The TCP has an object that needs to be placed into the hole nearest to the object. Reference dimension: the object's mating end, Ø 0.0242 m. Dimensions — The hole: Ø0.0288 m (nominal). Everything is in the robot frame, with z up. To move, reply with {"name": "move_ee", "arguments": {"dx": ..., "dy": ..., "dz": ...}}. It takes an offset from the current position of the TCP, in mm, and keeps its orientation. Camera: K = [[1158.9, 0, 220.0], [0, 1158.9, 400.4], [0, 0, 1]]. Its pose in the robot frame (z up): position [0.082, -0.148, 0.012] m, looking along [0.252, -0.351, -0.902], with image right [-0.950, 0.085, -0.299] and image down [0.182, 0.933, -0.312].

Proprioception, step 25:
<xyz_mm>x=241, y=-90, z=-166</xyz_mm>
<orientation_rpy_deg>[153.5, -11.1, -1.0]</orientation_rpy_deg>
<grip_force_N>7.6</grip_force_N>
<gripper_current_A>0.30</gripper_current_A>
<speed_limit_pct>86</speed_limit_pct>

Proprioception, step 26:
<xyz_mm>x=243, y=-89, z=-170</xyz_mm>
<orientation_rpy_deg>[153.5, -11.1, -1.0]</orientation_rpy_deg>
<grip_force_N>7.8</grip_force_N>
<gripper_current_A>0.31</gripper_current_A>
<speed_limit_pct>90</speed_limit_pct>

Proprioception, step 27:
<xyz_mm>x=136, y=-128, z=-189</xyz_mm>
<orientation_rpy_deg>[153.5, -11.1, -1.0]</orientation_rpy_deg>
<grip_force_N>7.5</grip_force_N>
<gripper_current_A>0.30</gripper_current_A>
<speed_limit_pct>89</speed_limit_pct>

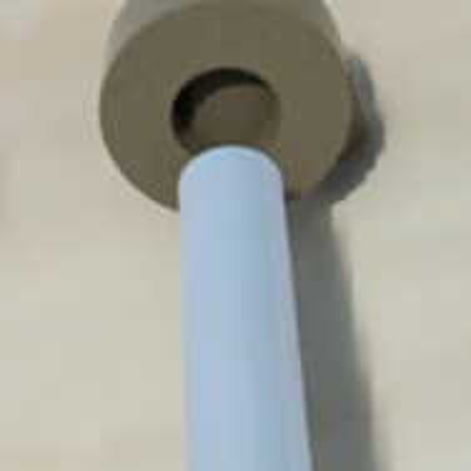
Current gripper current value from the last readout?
0.30 A

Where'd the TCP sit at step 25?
x=241, y=-90, z=-166

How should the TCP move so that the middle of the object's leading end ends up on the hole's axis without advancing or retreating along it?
{"name": "move_ee", "arguments": {"dx": 1, "dy": 1, "dz": -2}}
